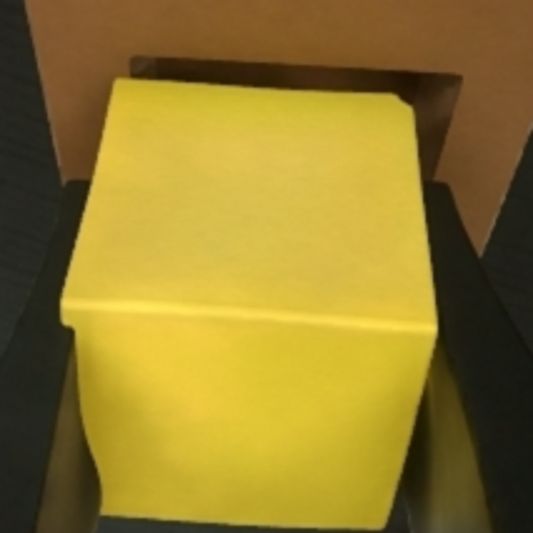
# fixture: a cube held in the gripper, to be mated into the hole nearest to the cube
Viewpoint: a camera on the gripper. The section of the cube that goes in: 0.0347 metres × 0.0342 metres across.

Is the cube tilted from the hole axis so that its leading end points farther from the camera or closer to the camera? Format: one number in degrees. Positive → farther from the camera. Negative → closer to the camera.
+15
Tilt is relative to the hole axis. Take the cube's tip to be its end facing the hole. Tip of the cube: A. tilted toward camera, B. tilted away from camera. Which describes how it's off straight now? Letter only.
B
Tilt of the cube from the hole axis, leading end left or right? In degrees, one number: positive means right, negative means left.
-1
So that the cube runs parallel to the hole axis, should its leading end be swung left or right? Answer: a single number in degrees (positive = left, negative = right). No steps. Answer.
-1
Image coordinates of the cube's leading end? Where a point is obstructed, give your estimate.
(254, 194)
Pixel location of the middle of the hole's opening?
(285, 161)
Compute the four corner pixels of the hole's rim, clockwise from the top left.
(125, 54), (464, 74), (414, 248), (143, 232)
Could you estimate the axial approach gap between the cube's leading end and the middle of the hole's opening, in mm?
5
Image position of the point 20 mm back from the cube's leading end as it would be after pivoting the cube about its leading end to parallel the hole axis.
(245, 341)
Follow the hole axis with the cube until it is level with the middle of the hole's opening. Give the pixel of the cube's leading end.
(256, 162)
